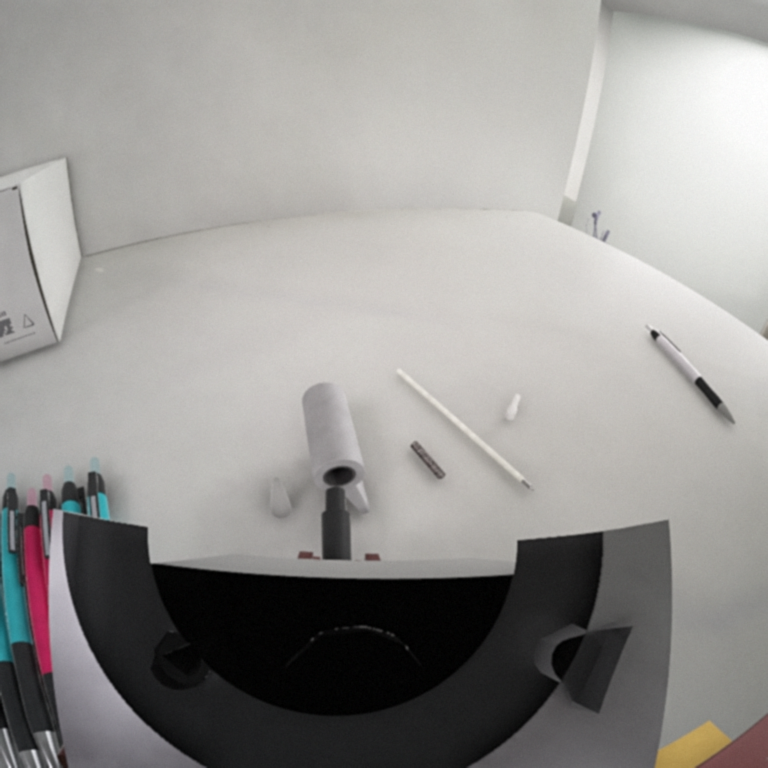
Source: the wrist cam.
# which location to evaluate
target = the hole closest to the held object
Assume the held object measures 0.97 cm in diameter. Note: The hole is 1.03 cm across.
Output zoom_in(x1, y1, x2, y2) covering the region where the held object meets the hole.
zoom_in(270, 400, 460, 590)
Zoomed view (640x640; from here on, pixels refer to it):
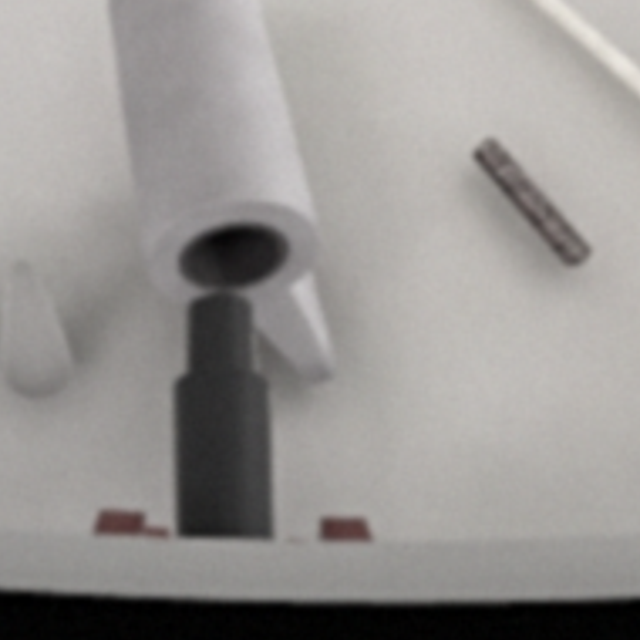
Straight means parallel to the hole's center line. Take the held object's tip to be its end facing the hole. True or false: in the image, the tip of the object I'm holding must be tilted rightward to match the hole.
False
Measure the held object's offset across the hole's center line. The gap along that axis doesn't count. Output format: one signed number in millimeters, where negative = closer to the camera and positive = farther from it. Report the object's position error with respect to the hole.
-5
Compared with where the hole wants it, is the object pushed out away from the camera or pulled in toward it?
Pulled in
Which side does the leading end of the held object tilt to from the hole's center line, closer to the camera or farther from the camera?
closer
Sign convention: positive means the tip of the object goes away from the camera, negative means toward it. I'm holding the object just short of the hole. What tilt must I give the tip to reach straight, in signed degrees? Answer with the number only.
3.9
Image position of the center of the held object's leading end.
[219, 310]
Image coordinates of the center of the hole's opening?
[234, 257]
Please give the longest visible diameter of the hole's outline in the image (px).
96
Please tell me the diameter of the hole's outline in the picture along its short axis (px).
58
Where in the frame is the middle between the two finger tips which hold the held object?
[230, 632]
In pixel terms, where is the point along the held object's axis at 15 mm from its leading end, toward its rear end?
[222, 446]
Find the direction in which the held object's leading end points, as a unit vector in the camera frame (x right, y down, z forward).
[-0.08, -0.69, 0.72]
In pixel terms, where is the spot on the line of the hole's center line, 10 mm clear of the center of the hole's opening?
[250, 332]
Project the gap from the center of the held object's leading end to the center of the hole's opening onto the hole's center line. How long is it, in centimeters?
1.0 cm
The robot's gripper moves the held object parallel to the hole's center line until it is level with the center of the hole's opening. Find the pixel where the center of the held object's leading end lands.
[203, 231]
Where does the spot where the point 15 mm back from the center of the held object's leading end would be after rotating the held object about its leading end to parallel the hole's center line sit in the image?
[246, 438]
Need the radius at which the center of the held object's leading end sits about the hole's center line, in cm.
0.6
